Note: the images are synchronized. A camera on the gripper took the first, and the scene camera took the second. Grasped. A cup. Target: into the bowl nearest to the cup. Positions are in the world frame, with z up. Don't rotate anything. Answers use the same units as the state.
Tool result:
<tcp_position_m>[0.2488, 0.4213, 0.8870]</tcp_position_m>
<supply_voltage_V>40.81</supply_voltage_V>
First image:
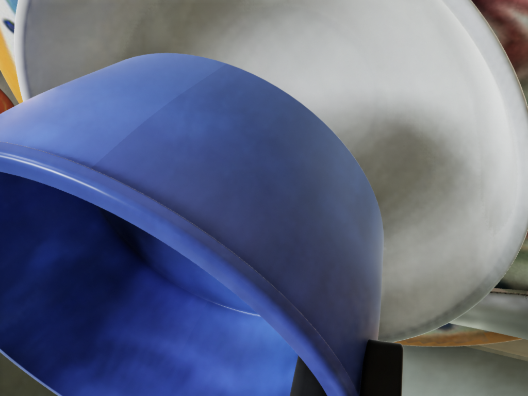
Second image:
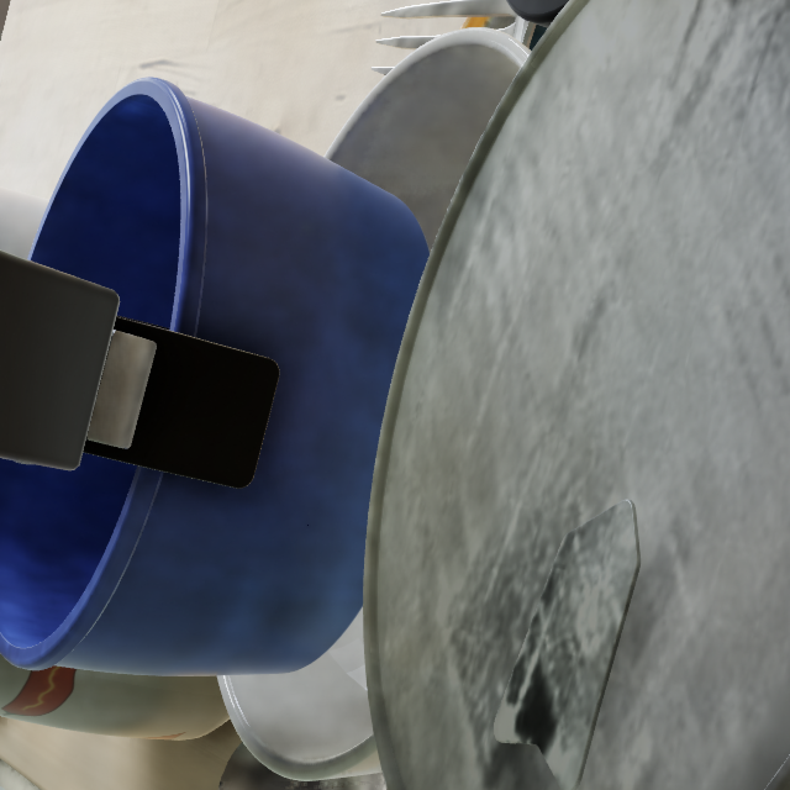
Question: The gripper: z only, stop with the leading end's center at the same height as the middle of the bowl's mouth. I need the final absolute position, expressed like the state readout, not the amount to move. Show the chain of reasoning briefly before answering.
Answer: Now at [0.2488, 0.4213, 0.8870]
Move by [0.0000, 0.0000, -0.0049]
x: 0.2488 + 0.0000 = 0.2488
y: 0.4213 + 0.0000 = 0.4213
z: 0.8870 - 0.0049 = 0.8821
=> [0.2488, 0.4213, 0.8821]
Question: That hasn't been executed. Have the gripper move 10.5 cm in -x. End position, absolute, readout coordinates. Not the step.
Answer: [0.1438, 0.4213, 0.8870]
